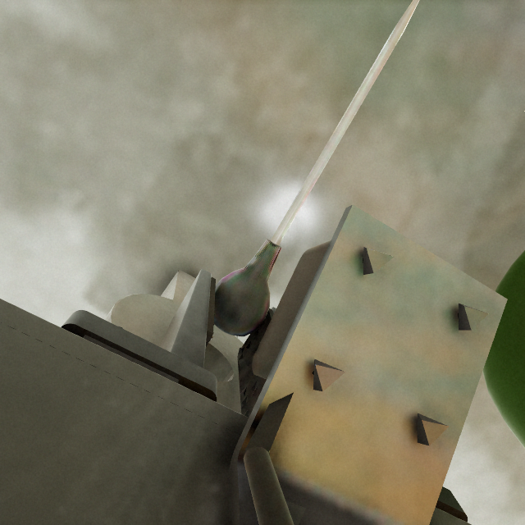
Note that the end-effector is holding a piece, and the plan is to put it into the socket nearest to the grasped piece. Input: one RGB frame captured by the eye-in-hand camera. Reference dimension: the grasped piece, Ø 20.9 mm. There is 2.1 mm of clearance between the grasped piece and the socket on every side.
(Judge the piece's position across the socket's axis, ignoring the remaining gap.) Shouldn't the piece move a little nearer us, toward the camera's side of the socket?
No
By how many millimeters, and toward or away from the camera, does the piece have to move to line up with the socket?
2 mm away from the camera.
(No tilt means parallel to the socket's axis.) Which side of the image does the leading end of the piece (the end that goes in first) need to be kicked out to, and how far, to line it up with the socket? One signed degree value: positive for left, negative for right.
5.9°
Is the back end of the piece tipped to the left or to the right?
left
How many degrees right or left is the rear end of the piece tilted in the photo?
5.9° left.
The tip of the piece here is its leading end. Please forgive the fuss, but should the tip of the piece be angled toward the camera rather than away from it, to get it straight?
No
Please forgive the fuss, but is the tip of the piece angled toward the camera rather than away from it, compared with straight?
Yes
